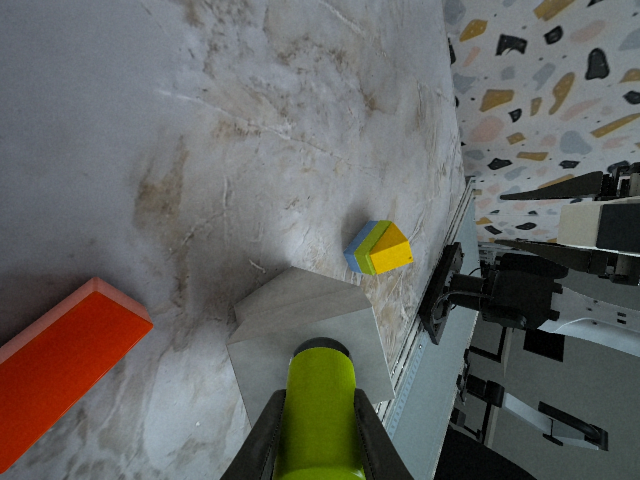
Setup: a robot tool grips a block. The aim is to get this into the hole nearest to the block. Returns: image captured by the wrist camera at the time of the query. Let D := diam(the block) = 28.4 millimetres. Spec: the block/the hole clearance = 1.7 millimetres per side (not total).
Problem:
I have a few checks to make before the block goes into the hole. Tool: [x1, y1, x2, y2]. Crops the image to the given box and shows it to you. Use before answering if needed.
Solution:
[180, 220, 440, 480]
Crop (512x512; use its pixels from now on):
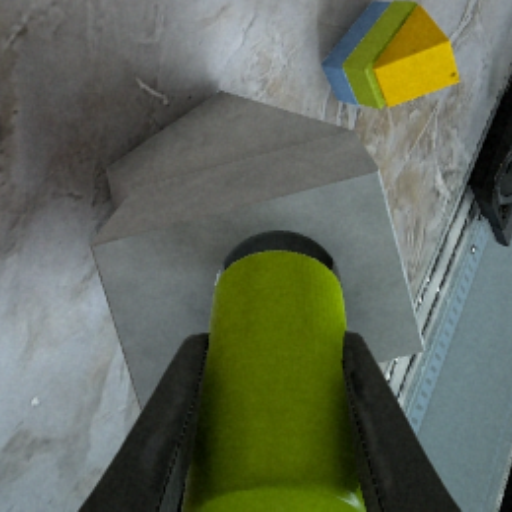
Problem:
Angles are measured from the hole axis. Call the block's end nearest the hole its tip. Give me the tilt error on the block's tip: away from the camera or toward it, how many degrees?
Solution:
Toward the camera, 20°
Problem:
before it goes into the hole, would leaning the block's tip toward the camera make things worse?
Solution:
yes
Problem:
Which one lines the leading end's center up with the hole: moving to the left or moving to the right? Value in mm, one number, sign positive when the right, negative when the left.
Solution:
0
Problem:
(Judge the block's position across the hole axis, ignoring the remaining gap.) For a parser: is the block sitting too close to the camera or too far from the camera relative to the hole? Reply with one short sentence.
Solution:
It is too close to the camera.
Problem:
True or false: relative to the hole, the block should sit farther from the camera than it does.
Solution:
True
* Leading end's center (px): x=278, y=293
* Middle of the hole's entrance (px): x=278, y=292
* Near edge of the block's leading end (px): x=276, y=247
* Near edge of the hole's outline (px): x=277, y=230
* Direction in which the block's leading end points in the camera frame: [0.01, -0.41, 0.91]
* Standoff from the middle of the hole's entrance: 11 mm
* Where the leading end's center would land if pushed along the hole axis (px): x=277, y=264
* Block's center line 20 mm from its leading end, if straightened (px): x=279, y=365
